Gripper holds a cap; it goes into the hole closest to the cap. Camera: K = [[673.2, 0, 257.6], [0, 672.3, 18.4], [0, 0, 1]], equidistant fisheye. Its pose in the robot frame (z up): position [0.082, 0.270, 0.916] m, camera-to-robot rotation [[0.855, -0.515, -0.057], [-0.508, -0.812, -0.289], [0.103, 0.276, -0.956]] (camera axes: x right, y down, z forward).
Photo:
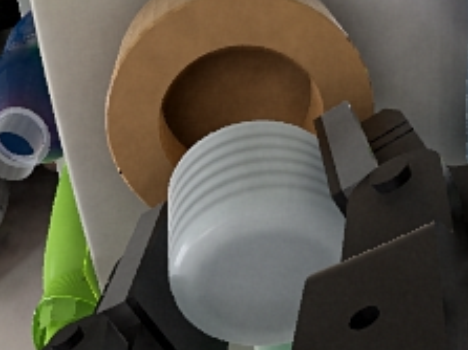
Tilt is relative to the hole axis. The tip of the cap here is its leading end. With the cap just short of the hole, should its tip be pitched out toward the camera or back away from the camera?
Back away from the camera
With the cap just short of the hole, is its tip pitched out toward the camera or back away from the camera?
Out toward the camera
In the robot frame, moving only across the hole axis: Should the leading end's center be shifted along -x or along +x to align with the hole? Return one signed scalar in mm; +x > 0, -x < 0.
+2.5
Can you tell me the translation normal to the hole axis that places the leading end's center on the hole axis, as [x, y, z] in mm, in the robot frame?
[2.5, 6.6, 0.0]
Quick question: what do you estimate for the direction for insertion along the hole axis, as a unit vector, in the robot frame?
[0.00, 0.00, -1.00]
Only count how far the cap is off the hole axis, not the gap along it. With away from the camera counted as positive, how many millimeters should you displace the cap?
-7.0 mm
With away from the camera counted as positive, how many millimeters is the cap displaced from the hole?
7.0 mm
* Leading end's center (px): [256, 196]
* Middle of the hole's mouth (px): [241, 124]
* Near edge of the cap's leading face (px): [241, 121]
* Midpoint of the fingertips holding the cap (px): [272, 215]
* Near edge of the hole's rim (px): [227, 46]
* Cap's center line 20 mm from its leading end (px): [270, 275]
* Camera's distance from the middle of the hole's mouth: 12.6 cm
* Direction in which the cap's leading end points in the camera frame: [-0.10, -0.36, 0.93]
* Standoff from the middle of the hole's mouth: 14.6 mm
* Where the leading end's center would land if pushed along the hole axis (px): [248, 157]
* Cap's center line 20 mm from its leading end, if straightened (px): [270, 266]
